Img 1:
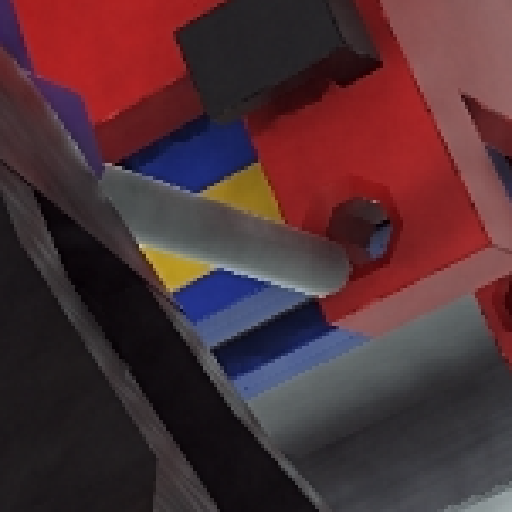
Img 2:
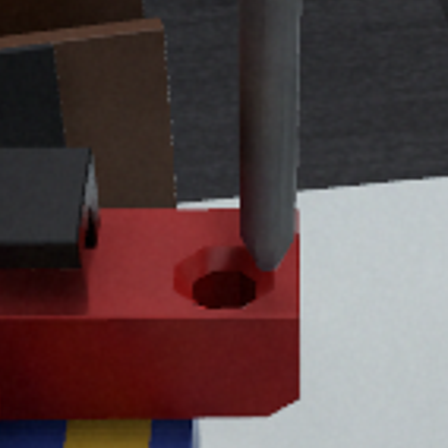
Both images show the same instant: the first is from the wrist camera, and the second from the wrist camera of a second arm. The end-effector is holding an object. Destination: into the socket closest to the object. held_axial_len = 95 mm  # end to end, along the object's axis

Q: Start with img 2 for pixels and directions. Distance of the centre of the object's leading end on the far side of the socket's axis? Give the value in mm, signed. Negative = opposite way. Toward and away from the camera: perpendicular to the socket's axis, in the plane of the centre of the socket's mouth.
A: -2.3
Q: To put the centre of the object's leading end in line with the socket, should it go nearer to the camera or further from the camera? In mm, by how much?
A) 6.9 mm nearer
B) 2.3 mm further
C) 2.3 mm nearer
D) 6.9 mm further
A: B
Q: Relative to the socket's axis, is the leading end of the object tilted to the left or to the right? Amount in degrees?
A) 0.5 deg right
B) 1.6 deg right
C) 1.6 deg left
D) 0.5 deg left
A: C
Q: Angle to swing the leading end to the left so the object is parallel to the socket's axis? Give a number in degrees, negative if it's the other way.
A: -1.6
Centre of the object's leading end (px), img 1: (340, 273)
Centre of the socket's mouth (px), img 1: (351, 227)
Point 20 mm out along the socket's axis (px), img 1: (272, 196)
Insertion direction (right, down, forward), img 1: [0.60, 0.24, 0.76]
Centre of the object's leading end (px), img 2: (267, 267)
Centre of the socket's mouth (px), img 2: (223, 277)
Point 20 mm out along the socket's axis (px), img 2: (216, 129)
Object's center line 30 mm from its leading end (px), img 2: (269, 28)
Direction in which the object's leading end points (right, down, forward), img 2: [-0.04, 0.73, 0.68]
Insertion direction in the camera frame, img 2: [-0.02, 0.72, 0.69]
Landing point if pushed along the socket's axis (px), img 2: (268, 288)
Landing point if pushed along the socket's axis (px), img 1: (352, 277)
